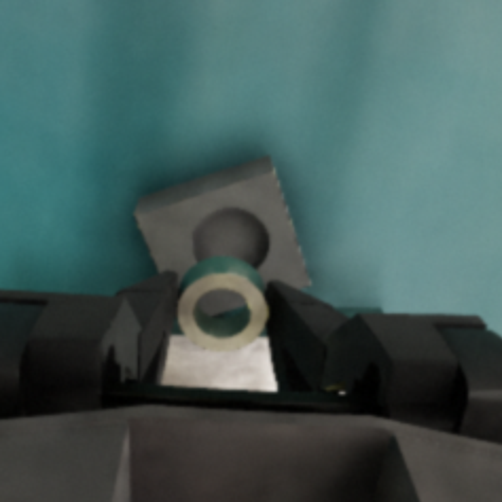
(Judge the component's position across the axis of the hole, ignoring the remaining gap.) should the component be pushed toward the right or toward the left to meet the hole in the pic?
toward the right

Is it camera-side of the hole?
Yes.

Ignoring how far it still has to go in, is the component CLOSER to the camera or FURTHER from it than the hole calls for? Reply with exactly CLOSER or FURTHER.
CLOSER
